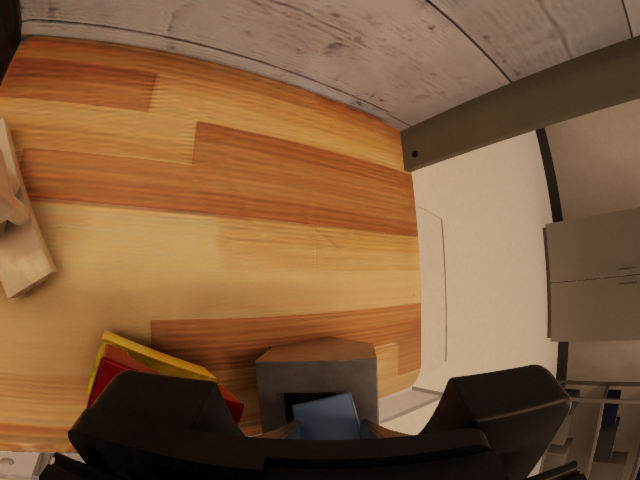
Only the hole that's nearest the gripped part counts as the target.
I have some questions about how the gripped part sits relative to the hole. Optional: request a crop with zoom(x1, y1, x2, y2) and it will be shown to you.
zoom(210, 290, 400, 480)
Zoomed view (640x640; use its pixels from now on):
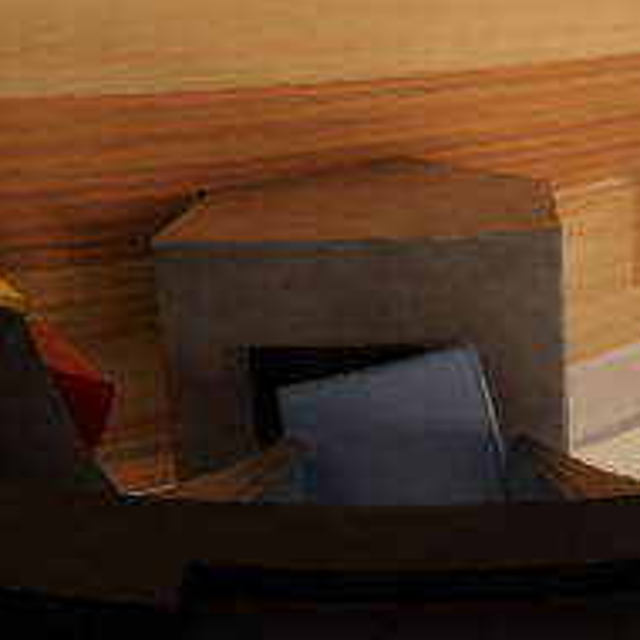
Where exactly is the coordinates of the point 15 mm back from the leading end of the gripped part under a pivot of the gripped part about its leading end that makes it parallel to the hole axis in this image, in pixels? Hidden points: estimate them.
(391, 491)
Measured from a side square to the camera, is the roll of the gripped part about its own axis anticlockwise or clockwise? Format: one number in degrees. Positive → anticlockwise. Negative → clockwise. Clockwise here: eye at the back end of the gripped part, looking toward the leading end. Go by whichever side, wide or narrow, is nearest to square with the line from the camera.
+19
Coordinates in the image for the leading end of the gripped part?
(400, 446)
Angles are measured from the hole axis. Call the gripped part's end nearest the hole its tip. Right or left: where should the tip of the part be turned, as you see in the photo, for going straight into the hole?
right
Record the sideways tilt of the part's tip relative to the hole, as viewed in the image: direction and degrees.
Left, 3°
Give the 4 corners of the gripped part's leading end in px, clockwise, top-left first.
(277, 387), (473, 340), (520, 499), (331, 542)
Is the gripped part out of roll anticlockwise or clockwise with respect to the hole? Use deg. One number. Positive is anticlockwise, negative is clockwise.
+12
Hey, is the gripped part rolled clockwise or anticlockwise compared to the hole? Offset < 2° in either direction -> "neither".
anticlockwise
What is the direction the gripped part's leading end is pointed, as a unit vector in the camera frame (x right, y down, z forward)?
[0.05, 0.11, 0.99]
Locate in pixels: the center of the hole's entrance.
(327, 433)
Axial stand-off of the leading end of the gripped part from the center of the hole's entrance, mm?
3.0 mm
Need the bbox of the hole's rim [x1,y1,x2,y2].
[220, 343, 432, 514]
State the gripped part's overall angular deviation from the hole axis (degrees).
3°
